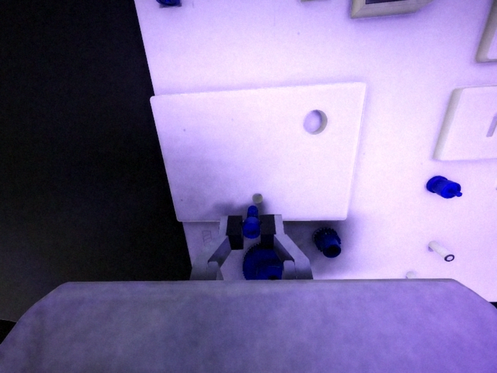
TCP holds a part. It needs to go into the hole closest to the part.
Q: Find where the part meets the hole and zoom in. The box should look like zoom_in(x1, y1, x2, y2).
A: zoom_in(200, 130, 300, 230)
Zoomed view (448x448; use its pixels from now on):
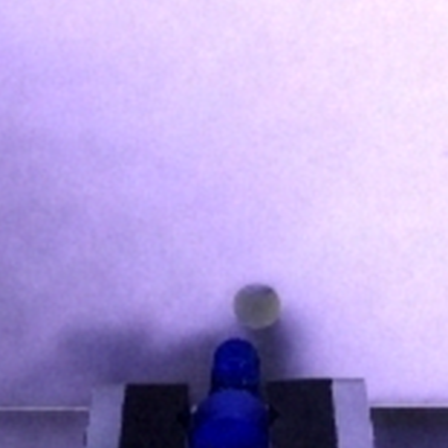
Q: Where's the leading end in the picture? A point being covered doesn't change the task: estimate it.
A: (236, 358)
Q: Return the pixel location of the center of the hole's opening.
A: (257, 306)
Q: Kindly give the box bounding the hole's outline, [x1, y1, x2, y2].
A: [233, 284, 280, 327]
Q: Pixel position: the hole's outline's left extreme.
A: (233, 304)
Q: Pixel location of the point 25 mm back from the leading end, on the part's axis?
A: (232, 439)
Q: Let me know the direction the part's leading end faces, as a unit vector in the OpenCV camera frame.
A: [0.05, -0.39, 0.92]
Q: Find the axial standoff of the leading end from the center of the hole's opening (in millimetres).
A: 11.5 mm
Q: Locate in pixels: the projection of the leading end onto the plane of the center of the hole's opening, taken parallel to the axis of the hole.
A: (239, 328)
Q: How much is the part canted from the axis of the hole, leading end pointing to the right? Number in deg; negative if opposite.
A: -1
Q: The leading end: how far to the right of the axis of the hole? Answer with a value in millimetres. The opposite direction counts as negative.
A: -2.9
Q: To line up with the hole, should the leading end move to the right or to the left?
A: Right
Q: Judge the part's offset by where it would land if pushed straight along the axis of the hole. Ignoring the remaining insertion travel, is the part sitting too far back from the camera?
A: Yes.
